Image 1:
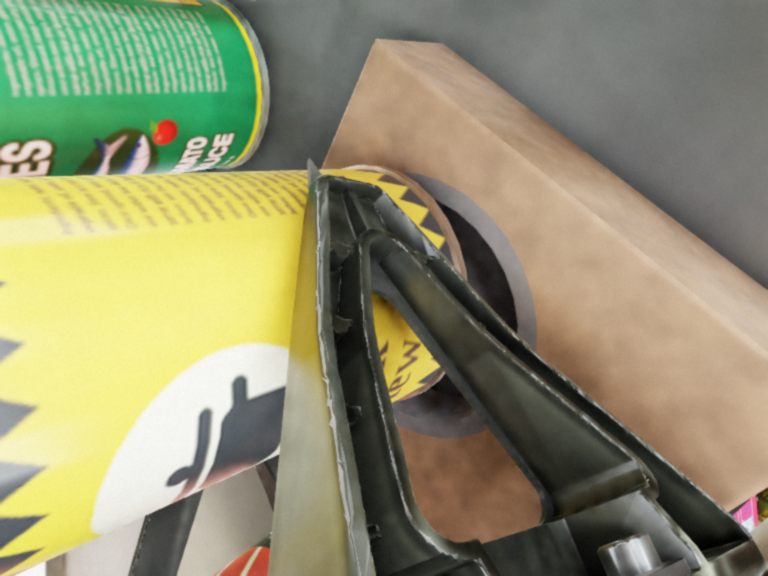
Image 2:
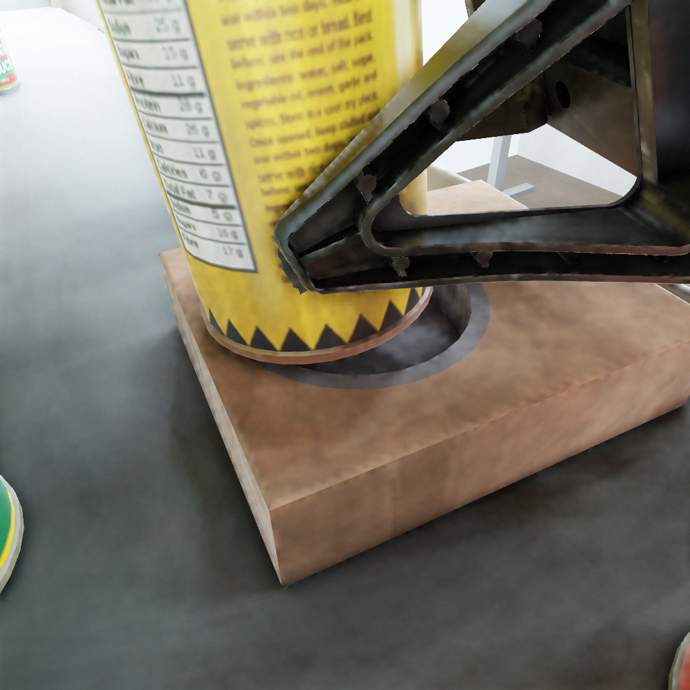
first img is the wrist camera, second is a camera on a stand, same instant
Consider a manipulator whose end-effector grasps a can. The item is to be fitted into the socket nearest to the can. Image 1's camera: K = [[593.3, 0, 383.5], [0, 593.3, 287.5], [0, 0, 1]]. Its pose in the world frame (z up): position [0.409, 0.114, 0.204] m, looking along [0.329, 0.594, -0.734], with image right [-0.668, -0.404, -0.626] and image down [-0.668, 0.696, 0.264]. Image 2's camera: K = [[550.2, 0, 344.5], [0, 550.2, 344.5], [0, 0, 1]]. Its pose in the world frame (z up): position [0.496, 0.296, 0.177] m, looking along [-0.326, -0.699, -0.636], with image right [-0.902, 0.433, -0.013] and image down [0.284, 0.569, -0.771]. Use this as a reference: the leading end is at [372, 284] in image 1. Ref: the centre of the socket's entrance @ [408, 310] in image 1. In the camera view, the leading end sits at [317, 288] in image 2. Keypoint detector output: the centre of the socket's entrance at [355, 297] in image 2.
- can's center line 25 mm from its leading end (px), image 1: [286, 304]
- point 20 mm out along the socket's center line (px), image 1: [351, 339]
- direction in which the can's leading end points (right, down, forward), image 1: [0.67, -0.16, 0.72]
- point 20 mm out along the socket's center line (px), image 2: [355, 222]
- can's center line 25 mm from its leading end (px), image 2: [298, 187]
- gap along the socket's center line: 5 mm
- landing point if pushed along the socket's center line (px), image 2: [318, 304]
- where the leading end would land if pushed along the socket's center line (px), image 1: [384, 279]

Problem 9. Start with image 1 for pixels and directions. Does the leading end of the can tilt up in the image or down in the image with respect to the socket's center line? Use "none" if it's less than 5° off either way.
down

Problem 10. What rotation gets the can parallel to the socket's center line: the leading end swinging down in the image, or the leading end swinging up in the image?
up

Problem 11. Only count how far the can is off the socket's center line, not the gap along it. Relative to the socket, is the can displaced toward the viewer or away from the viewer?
Away from the viewer

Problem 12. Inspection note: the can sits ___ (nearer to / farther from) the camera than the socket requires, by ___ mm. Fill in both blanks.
Farther from, 3 mm

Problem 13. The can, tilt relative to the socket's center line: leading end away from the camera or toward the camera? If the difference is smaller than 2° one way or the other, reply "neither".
neither

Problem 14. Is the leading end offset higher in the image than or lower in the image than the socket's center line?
higher

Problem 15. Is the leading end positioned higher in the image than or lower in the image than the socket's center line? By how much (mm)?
higher, 9 mm

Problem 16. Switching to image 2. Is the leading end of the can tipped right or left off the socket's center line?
right
